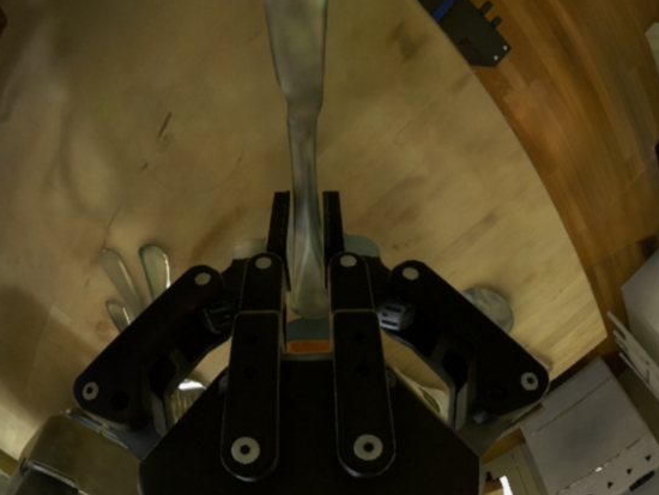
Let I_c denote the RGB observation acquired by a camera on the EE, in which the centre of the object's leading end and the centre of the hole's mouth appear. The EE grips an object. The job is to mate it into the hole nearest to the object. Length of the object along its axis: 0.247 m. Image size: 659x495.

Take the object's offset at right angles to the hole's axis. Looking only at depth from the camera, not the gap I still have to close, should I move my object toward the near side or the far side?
Toward the near side.

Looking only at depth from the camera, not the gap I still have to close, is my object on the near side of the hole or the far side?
It's on the far side.

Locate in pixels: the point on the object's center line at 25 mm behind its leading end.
(311, 288)

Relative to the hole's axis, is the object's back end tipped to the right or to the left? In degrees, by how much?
1° left

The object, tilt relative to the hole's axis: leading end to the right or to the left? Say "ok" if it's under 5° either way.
ok

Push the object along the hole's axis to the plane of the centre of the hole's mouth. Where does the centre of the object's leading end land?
(314, 332)

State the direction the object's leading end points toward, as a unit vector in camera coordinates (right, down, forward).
[0.01, 0.75, 0.67]

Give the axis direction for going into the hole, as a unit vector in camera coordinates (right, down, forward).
[0.01, 0.87, 0.50]

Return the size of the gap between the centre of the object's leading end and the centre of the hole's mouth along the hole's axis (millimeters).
12.2

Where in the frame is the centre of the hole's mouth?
(315, 346)

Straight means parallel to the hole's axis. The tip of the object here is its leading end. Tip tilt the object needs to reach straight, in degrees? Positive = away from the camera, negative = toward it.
-12°

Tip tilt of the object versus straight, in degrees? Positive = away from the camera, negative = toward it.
+12°
